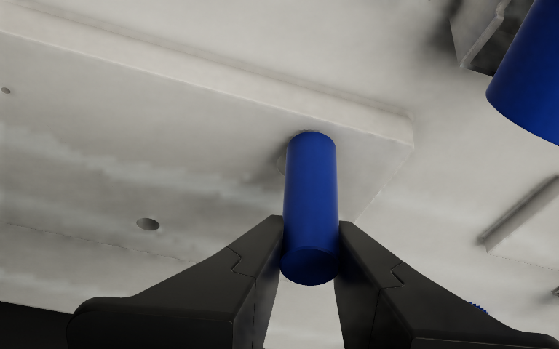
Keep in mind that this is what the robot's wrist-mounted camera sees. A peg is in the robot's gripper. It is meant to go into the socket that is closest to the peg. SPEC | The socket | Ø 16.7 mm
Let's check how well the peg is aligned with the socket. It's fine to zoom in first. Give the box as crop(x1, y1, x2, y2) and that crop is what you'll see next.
crop(180, 60, 440, 320)
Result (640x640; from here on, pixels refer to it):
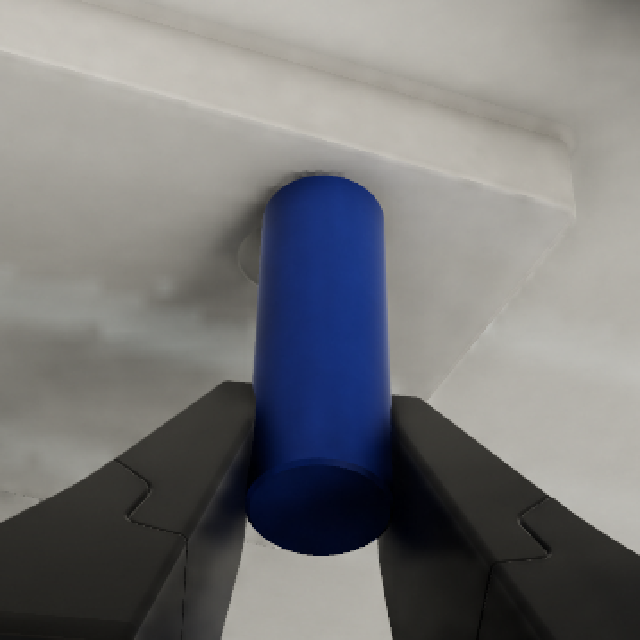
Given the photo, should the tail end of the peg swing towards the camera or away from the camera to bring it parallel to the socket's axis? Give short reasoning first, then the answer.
If it were straight, the peg would be seen about 50° from end-on
It's seen about 39° from end-on
Its tail end leans 50 - 39 = 11° towards the camera, so its leading end points away from the camera
So: Away
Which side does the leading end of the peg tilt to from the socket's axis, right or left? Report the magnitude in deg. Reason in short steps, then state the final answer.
Leading end at (323, 221)
30 mm back along its center line: (321, 384)
If it were straight, that would be at (318, 413)
The difference has a component of 1.2 px right
At about 8.47 px/mm, that's 1.2 / 8.47 = 0.1 mm
Its tail end leans asin(0.1 / 30) = 0° that way
So: 0 deg
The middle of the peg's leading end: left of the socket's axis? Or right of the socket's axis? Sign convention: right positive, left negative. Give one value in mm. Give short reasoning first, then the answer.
Leading end at (323, 221), socket at (299, 259)
Gap along the axis ≈ 2.3 mm
Pushed straight in, it lands at (323, 208)
Its miss has a component of 23.0 px right
Scale that way ≈ 7.35 px/mm
Offset = 23.0 / 7.35 = 3.1 mm
So: +3.1
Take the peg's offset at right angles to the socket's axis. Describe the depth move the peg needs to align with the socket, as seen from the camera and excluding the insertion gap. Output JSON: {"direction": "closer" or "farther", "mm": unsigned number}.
{"direction": "farther", "mm": 10.9}
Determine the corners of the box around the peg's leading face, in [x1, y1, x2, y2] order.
[262, 172, 384, 267]
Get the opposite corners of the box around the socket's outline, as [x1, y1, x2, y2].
[238, 220, 359, 296]
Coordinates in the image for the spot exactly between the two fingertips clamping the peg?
(328, 414)
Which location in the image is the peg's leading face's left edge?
(262, 220)
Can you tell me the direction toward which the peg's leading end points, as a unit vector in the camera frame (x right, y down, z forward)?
[0.05, -0.66, 0.75]
